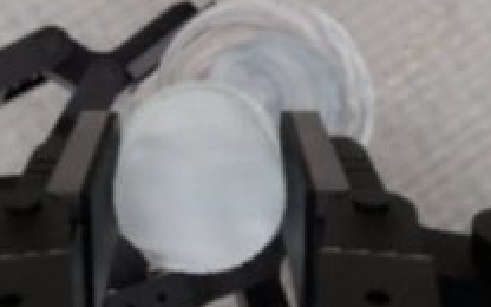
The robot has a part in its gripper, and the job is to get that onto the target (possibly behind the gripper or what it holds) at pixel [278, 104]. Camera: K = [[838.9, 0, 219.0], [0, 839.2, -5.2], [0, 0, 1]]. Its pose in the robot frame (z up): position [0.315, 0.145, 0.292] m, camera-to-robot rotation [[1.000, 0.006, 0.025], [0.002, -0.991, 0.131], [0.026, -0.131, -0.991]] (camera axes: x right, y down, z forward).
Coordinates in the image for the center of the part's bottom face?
(200, 156)

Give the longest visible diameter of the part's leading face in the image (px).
161 px

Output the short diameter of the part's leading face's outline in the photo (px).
146 px

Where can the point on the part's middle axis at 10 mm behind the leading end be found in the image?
(199, 183)

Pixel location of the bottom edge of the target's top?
(279, 166)

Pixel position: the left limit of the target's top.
(217, 104)

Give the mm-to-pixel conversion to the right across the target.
4.9

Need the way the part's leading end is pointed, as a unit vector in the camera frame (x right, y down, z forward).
[0.00, -0.29, 0.96]

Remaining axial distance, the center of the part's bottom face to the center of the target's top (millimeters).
Can't tell exactly from nearly end-on: about 1 to 20 mm. A side view would help.

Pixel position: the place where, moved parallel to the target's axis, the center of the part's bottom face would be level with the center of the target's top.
(200, 152)

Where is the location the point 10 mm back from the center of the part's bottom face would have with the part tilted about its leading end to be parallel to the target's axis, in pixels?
(200, 159)

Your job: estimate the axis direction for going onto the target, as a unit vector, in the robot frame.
[0.00, 0.00, -1.00]

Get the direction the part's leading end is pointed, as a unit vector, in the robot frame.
[0.02, 0.42, -0.91]

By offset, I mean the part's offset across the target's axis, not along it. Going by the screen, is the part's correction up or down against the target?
The correction is up on the screen.

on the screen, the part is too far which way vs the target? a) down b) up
a

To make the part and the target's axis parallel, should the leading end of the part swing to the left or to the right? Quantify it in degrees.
Left, 1°

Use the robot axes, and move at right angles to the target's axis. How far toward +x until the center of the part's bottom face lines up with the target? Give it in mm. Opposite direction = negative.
16.0

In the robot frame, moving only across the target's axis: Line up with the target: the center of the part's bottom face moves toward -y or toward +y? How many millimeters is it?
+y, 9.8 mm

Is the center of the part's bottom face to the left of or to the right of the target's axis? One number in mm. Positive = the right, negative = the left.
-16.0

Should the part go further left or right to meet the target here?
right

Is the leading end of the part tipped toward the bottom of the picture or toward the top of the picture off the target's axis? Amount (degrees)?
Up, 25°

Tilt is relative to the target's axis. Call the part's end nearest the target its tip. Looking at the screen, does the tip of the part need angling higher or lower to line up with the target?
Lower
